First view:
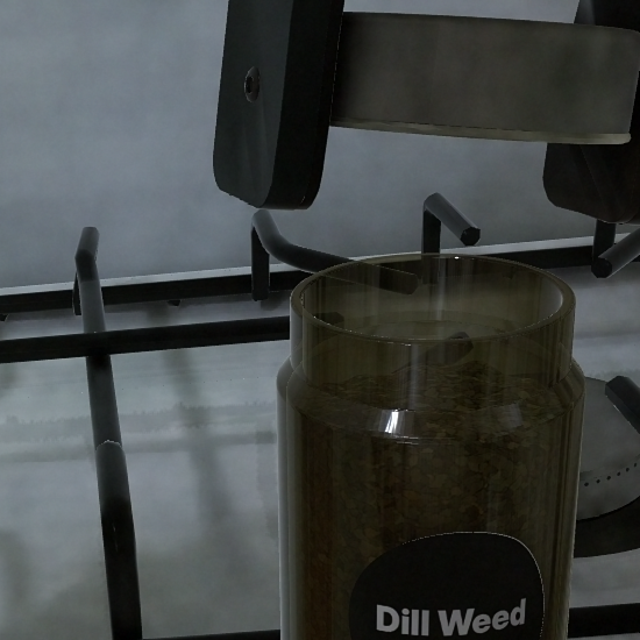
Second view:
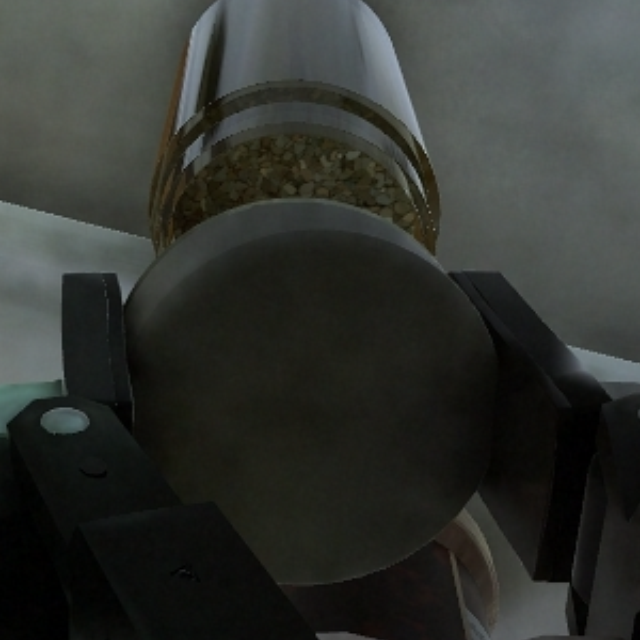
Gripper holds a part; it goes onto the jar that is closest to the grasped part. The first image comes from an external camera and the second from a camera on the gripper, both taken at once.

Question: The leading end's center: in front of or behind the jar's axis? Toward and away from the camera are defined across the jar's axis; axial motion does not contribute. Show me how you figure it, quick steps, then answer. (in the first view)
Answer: The first view: leading end at x=446, y=129, jar at x=429, y=294
The second view: leading end at x=288, y=369, jar at x=292, y=252
Let g be the gap along the axis, d the offset away from the first view's camera, and s the offset to the right in the first view
s ≈ 1.7 mm
In the first view it looks 21.6 mm out along the axis: 0.95 g + 0.33 d = 21.6
In the second view it looks 14.6 mm out along the axis: 0.42 g - 0.77 d + 0.48 s = 14.6
Solving: g = 24.3 mm, d = -4.6 mm
=> in front
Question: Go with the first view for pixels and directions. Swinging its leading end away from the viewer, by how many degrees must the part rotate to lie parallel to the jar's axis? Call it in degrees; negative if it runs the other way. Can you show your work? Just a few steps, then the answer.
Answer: Leading end at x=446, y=129
10 mm back along its center line: x=457, y=50
If it were straight, that would be at x=449, y=52
The difference has a component of 2.6 px away from the viewer
At about 1.4 px/mm, that's 2.6 / 1.4 = 1.9 mm
Its rear end leans asin(1.9 / 10) = 11° that way, so its leading end points toward the viewer
=> 11
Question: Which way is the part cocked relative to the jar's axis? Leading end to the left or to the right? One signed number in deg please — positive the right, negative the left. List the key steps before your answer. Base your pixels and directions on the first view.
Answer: Leading end at x=446, y=129
10 mm back along its center line: x=457, y=50
If it were straight, that would be at x=449, y=52
The difference has a component of 8.1 px to the right
At about 8.04 px/mm, that's 8.1 / 8.04 = 1.0 mm
Its rear end leans asin(1.0 / 10) = 6° that way, so its leading end points to the left
=> -6
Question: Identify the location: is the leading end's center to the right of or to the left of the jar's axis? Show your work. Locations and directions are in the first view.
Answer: Leading end at x=446, y=129, jar at x=429, y=294
Gap along the axis ≈ 24.4 mm
Pushed straight on, it lands at x=441, y=304
Its miss has a component of 12.3 px to the right
Scale that way ≈ 7.38 px/mm
Offset = 12.3 / 7.38 = 1.7 mm
=> right
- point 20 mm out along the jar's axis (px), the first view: x=433, y=154
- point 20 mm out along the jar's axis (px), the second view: x=294, y=319
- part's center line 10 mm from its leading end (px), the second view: x=304, y=403
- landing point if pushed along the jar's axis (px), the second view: x=286, y=283
